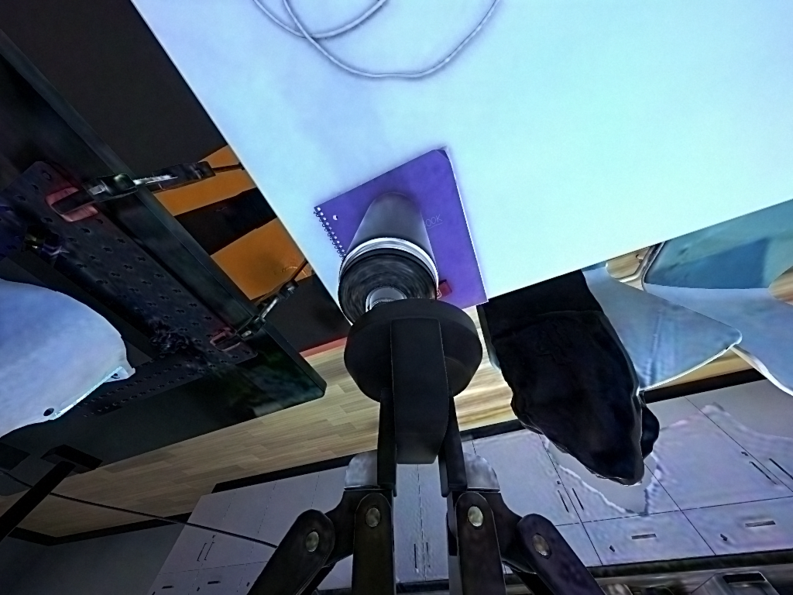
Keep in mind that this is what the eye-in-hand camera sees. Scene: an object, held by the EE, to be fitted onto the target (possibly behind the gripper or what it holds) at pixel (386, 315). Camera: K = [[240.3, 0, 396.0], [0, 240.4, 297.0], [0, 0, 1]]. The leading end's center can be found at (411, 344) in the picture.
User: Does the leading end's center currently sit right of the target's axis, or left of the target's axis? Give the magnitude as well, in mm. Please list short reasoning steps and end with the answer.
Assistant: Leading end at (411, 344), target at (386, 315)
Gap along the axis ≈ 27.9 mm
Pushed straight on, it lands at (410, 316)
Its miss has a component of 23.5 px right
Scale that way ≈ 1.44 px/mm
Offset = 23.5 / 1.44 = 16.3 mm
Answer: Right, 16.3 mm
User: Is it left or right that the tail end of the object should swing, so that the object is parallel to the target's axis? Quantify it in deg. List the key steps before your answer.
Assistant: Leading end at (411, 344)
50 mm back along its center line: (417, 436)
If it were straight, that would be at (416, 428)
The difference has a component of 2.5 px right
At about 2.31 px/mm, that's 2.5 / 2.31 = 1.1 mm
Its tail end leans asin(1.1 / 50) = 1° that way, so its leading end points left
Answer: Left, 1°
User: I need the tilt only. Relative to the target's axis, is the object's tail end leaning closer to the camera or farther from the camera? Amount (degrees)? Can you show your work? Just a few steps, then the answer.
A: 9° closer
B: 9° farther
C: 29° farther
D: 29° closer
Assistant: If it were straight, the object would be seen about 44° from end-on
It's seen about 53° from end-on
Its tail end leans 53 - 44 = 9° farther from the camera, so its leading end points closer to the camera
Answer: B
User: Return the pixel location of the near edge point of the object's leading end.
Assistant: (415, 296)
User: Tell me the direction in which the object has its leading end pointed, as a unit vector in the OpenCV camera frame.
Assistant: [-0.01, -0.67, 0.74]
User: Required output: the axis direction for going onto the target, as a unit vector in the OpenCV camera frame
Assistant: [0.01, -0.54, 0.84]
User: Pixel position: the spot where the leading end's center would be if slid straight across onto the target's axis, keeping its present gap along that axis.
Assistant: (384, 343)
